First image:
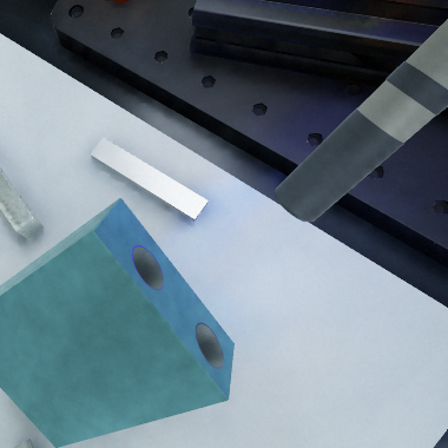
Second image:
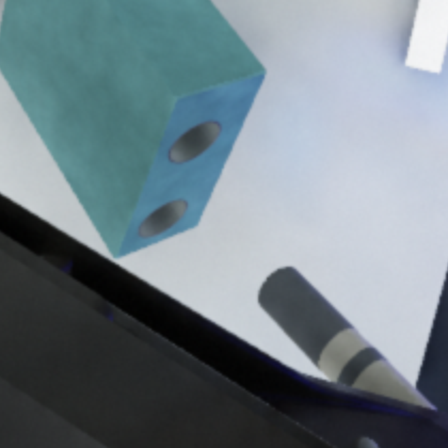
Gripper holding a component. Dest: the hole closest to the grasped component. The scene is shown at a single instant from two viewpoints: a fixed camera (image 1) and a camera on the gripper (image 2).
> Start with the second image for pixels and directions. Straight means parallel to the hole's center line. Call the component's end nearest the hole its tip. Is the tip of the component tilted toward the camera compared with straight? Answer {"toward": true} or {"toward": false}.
{"toward": false}

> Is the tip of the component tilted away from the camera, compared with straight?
Yes

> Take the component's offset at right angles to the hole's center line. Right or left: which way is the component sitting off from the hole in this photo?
left

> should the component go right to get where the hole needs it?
yes

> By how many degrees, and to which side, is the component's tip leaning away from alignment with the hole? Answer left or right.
8 degrees, left

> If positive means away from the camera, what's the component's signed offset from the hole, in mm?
+1.8 mm
